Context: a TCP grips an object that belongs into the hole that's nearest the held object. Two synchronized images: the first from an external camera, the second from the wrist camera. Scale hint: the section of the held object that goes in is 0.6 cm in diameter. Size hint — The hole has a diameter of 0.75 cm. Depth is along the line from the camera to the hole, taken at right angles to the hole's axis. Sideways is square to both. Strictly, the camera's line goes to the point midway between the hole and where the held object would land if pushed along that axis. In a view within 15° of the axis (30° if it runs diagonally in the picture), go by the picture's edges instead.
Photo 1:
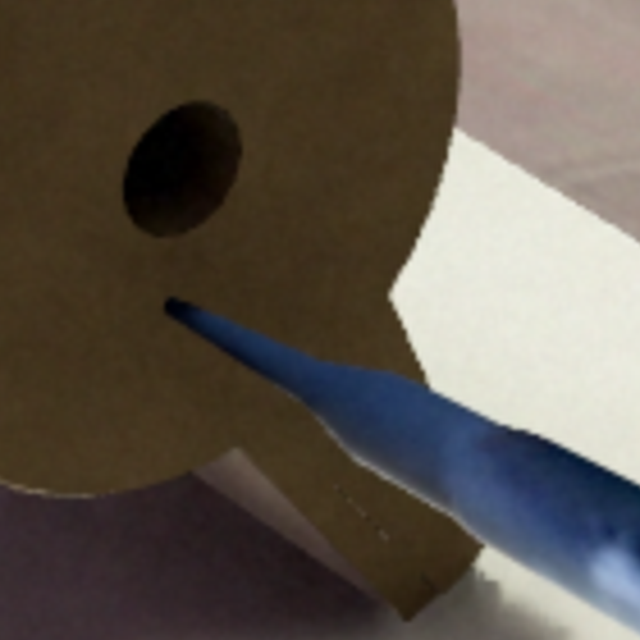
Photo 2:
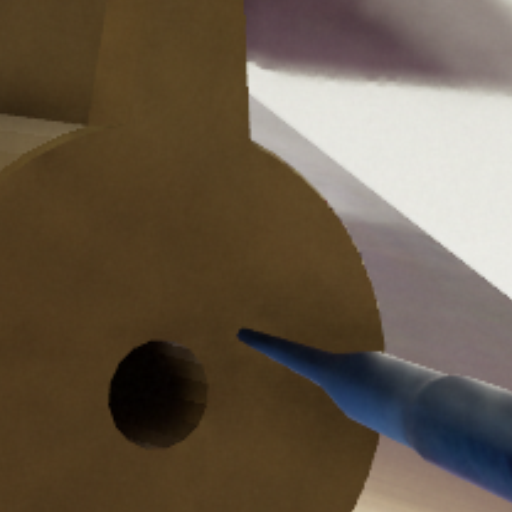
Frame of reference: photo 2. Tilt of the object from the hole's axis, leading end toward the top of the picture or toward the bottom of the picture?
Up

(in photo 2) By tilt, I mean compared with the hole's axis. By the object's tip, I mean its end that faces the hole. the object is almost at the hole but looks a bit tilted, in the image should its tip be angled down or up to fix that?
its tip should be angled down.

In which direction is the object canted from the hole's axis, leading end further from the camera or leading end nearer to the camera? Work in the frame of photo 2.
Further

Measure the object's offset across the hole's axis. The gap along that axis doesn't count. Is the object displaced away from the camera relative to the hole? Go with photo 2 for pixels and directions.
Yes

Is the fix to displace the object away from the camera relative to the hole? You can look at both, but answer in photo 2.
No

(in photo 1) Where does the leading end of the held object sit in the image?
(171, 306)

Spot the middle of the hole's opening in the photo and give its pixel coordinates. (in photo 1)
(182, 169)

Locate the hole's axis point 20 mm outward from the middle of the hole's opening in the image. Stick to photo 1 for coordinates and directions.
(433, 330)

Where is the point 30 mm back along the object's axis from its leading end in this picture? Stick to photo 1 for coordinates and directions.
(553, 511)

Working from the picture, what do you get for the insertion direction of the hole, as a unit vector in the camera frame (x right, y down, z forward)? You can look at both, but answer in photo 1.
[-0.70, -0.45, 0.56]

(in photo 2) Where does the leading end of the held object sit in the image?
(243, 334)

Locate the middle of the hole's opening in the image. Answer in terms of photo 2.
(159, 394)

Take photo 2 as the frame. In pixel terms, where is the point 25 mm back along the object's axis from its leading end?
(435, 414)

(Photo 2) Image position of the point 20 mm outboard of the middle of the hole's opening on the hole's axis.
(319, 437)

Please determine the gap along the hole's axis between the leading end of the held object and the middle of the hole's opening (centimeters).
0.2 cm

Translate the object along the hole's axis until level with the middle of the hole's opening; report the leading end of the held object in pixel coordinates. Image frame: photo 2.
(229, 331)

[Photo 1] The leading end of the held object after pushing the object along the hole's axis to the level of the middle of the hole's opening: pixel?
(149, 291)

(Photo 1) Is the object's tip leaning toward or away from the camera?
It's leaning away from the camera.

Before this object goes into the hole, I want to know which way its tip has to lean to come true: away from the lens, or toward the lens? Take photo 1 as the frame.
Toward the lens
